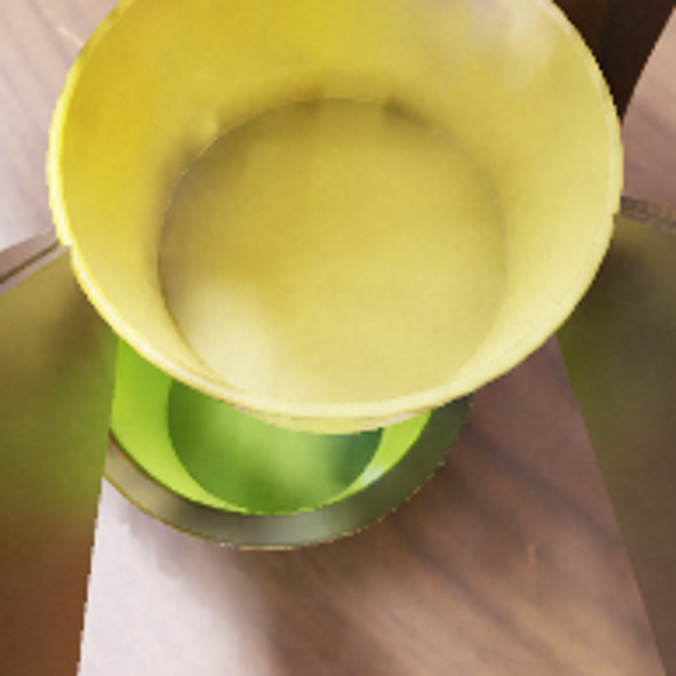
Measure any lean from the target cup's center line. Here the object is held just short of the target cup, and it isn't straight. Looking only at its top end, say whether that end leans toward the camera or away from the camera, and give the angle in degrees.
Toward the camera, 3°
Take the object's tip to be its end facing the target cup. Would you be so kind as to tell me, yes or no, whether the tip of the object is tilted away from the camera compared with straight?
Yes
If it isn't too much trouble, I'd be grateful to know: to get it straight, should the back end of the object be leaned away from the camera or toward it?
Away
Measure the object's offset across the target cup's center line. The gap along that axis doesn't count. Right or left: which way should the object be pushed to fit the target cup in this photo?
It should be pushed to the left.
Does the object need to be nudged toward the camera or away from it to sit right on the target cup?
Toward it
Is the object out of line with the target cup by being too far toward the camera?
No
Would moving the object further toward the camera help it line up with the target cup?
Yes
